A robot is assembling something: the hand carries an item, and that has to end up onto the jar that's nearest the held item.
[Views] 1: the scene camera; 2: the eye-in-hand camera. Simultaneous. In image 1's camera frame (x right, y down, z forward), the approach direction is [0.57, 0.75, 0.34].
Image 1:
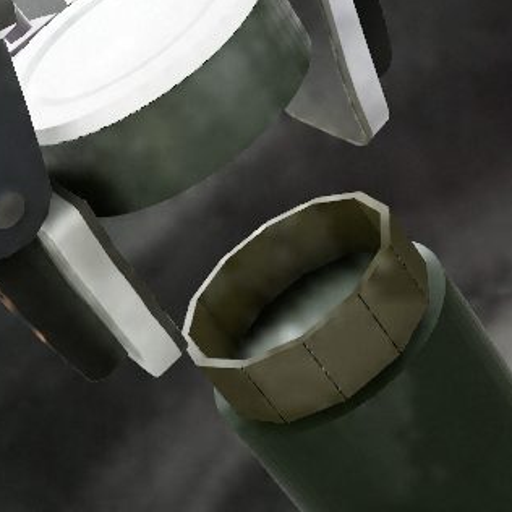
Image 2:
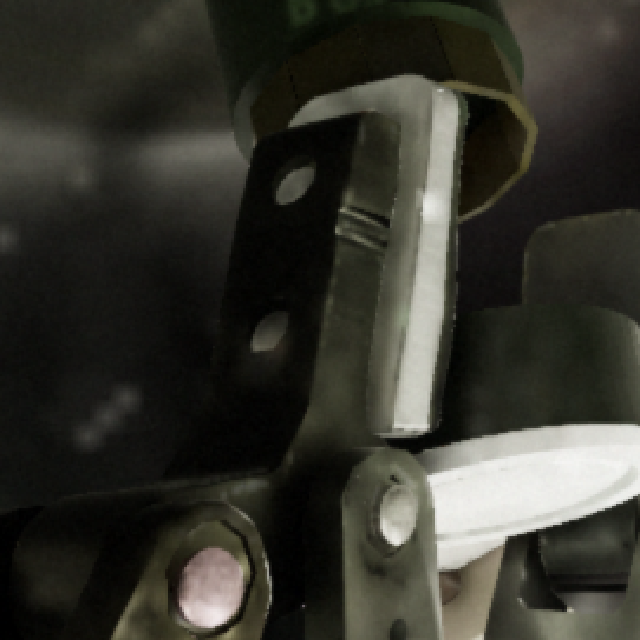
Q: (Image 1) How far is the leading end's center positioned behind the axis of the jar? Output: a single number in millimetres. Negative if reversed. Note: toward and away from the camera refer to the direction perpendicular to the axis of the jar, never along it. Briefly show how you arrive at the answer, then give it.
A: Image 1: leading end at (180, 111), jar at (281, 273)
Image 2: leading end at (477, 377), jar at (407, 173)
Let g be the gap along the axis, d the offset away from image 1's camera, and s the offset to the right in image 1
s ≈ 2.5 mm
In image 1 it looks 25.5 mm out along the axis: 0.88 g + 0.47 d = 25.5
In image 2 it looks 0.6 mm across the axis (right is positive): 0.98 d + 0.2 s = 0.6
Solving: g = 28.9 mm, d = 0.1 mm
Final answer: +0.1
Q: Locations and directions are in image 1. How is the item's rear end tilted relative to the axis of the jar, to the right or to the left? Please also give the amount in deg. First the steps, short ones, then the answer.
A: Leading end at (180, 111)
10 mm back along its center line: (139, 54)
If it were straight, that would be at (136, 53)
The difference has a component of 1.7 px to the right
At about 7.63 px/mm, that's 1.7 / 7.63 = 0.2 mm
Its rear end leans asin(0.2 / 10) = 1° that way, so its leading end points to the left
Final answer: 1 degree right
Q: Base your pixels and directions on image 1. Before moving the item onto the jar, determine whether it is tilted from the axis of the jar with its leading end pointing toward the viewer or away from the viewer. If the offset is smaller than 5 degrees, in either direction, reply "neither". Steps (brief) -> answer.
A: Leading end at (180, 111)
10 mm back along its center line: (139, 54)
If it were straight, that would be at (136, 53)
The difference has a component of 2.2 px toward the viewer
At about 1.6 px/mm, that's 2.2 / 1.6 = 1.4 mm
Its rear end leans asin(1.4 / 10) = 8° that way, so its leading end points away from the viewer
Final answer: away
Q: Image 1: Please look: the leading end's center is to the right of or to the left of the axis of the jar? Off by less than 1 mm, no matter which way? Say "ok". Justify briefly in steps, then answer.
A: Leading end at (180, 111), jar at (281, 273)
Gap along the axis ≈ 28.8 mm
Pushed straight on, it lands at (295, 263)
Its miss has a component of 17.0 px to the right
Scale that way ≈ 6.86 px/mm
Offset = 17.0 / 6.86 = 2.5 mm
Final answer: right
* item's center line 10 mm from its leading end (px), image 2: (492, 461)
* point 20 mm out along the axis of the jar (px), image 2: (449, 305)
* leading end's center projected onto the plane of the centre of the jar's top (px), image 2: (415, 181)
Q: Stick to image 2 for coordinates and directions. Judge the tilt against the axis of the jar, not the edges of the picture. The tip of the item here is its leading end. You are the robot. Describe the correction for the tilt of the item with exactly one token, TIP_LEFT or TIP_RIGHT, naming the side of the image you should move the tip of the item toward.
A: TIP_LEFT
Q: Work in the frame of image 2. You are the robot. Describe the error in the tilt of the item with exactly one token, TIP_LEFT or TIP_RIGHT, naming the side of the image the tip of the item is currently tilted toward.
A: TIP_RIGHT
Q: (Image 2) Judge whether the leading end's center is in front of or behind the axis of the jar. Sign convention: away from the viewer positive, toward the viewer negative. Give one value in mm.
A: +2.4
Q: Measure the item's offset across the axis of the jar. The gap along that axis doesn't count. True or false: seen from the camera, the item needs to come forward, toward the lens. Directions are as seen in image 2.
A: True
